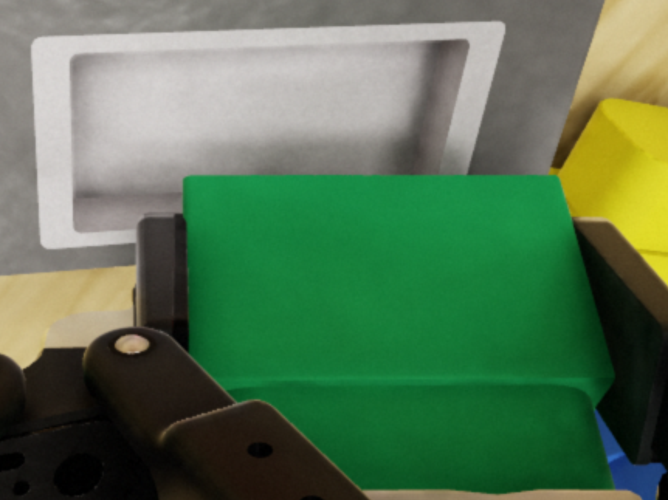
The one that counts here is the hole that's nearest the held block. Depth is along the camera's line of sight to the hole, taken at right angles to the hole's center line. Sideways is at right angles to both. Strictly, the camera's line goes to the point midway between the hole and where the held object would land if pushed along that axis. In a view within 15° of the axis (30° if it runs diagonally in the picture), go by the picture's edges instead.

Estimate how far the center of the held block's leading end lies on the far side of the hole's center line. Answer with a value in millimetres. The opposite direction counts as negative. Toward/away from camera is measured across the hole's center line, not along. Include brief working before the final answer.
Leading end at (359, 229), hole at (267, 138)
Gap along the axis ≈ 11.1 mm
Pushed straight in, it lands at (341, 192)
Its miss has a component of 80.0 px away from the camera
Scale that way ≈ 4.3 px/mm
Offset = 80.0 / 4.3 = 18.6 mm
Final answer: 18.6
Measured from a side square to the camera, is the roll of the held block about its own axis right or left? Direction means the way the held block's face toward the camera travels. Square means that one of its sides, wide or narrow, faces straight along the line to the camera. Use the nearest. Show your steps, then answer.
Across its leading end, its midline runs from (181, 230) to (535, 229)
Square to the camera, that would run from (185, 252) to (542, 205)
So it's rolled about 13° right
Final answer: right
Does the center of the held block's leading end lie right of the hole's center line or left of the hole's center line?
right
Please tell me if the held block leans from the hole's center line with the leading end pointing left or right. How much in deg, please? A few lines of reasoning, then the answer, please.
Leading end at (359, 229)
30 mm back along its center line: (380, 382)
If it were straight, that would be at (419, 350)
The difference has a component of 48.3 px left
At about 6.42 px/mm, that's 48.3 / 6.42 = 7.5 mm
Its rear end leans asin(7.5 / 30) = 14° that way, so its leading end points right
Final answer: 14 deg right
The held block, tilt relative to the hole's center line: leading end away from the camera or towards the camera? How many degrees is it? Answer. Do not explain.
10 deg towards
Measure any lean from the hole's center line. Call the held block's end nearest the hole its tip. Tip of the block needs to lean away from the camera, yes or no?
Yes
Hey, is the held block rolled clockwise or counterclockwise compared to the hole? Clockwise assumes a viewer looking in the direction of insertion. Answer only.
counterclockwise
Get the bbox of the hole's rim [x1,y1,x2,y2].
[69, 38, 471, 233]
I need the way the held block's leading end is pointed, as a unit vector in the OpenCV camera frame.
[-0.02, -0.80, 0.60]
